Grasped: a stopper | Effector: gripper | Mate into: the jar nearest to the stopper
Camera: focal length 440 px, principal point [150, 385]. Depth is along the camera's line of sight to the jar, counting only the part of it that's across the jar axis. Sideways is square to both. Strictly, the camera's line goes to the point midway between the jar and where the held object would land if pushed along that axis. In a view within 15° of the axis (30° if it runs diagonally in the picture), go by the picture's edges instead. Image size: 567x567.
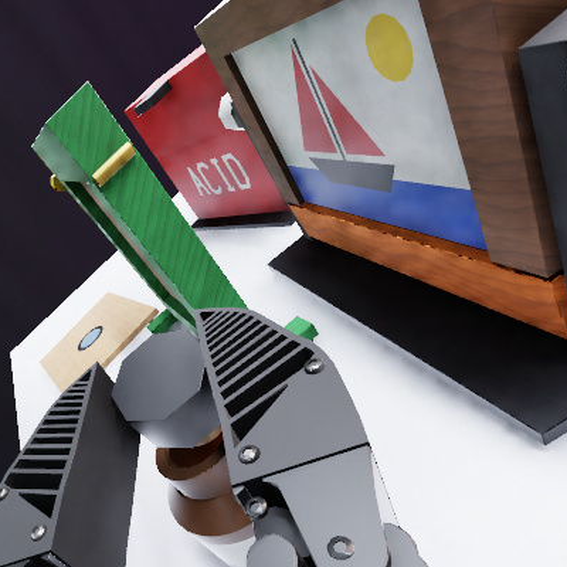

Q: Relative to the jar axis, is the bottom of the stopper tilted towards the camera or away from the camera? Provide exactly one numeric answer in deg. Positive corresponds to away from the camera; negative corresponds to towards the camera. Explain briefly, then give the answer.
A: If it were straight, the stopper would be seen about 53° from end-on
It's seen about 38° from end-on
Its rear end leans 53 - 38 = 15° towards the camera, so its bottom points away from the camera
Final answer: 15
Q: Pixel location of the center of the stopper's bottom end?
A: [200, 419]
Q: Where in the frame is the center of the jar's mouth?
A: [194, 436]
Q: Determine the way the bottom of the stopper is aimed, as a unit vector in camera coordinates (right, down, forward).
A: [0.50, 0.50, 0.70]
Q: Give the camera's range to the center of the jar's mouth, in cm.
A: 15.0 cm
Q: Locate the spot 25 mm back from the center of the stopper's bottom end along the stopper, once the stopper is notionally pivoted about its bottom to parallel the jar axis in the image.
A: [154, 371]
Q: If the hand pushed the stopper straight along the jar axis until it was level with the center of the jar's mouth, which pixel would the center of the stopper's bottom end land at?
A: [207, 426]
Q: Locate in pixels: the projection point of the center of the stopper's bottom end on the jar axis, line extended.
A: [187, 429]
